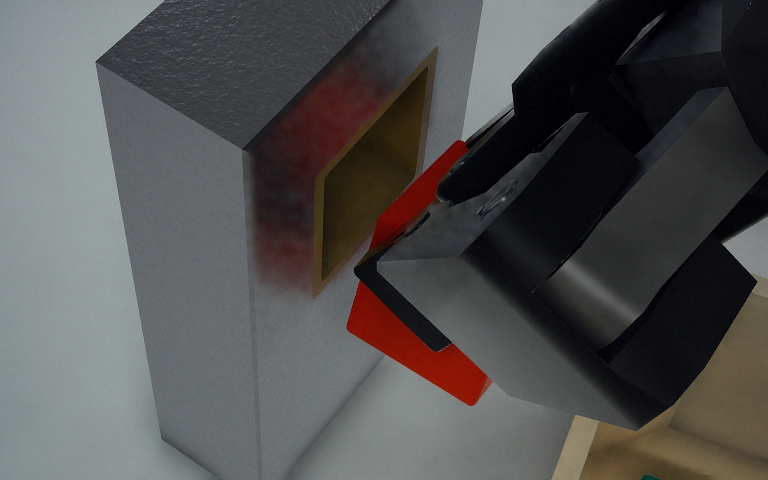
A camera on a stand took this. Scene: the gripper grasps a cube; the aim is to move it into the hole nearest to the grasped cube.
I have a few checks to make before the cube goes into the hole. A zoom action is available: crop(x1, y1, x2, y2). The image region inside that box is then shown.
crop(160, 0, 590, 430)
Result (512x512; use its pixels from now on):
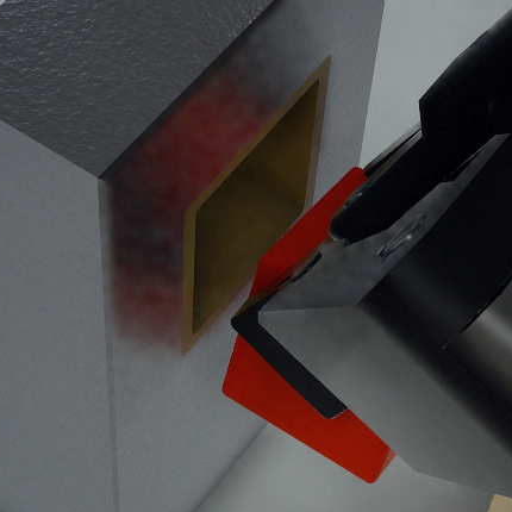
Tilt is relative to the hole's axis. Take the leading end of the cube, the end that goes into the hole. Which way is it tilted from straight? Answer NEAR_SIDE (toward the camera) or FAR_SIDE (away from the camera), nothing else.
NEAR_SIDE
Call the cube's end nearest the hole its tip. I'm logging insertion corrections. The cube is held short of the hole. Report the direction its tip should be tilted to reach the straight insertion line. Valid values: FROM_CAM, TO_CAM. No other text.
FROM_CAM
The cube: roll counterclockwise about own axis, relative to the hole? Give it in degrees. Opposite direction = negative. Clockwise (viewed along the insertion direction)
-14.2
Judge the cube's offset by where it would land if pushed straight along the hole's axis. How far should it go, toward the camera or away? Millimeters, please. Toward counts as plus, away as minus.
+15.3 mm
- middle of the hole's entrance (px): x=254, y=210
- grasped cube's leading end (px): x=286, y=278
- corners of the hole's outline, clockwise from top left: x=319, y=76, x=303, y=210, x=191, y=337, x=195, y=209
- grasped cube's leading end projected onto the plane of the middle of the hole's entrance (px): x=259, y=262
